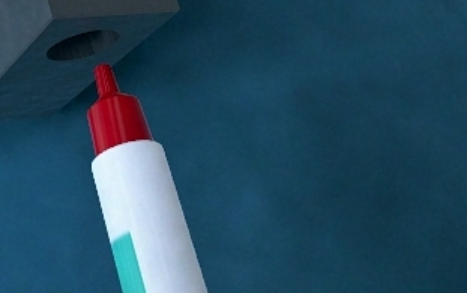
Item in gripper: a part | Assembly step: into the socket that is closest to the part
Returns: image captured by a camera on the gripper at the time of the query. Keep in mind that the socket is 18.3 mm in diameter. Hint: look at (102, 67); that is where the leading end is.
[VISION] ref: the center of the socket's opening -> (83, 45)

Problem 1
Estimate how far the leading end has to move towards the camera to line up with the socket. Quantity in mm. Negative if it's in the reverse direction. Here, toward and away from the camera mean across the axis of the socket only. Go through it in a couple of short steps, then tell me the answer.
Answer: Leading end at (102, 67), socket at (83, 45)
Gap along the axis ≈ 6.5 mm
Pushed straight in, it lands at (94, 42)
Its miss has a component of 0.2 px further from the camera
Scale that way ≈ 1.31 px/mm
Offset = 0.2 / 1.31 = 0.2 mm
=> 0.2
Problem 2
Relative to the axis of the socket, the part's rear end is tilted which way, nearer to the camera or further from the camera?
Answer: Nearer
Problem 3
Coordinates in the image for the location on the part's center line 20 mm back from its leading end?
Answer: (123, 143)
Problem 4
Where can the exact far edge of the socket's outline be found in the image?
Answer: (86, 56)
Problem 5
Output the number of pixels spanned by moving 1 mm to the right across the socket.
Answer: 4.2
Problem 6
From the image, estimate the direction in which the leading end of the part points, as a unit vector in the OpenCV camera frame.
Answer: [-0.26, -0.85, 0.46]
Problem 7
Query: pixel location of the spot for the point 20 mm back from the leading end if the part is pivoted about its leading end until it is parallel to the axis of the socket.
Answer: (125, 147)
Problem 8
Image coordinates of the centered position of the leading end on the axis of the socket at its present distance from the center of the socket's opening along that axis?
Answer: (90, 70)
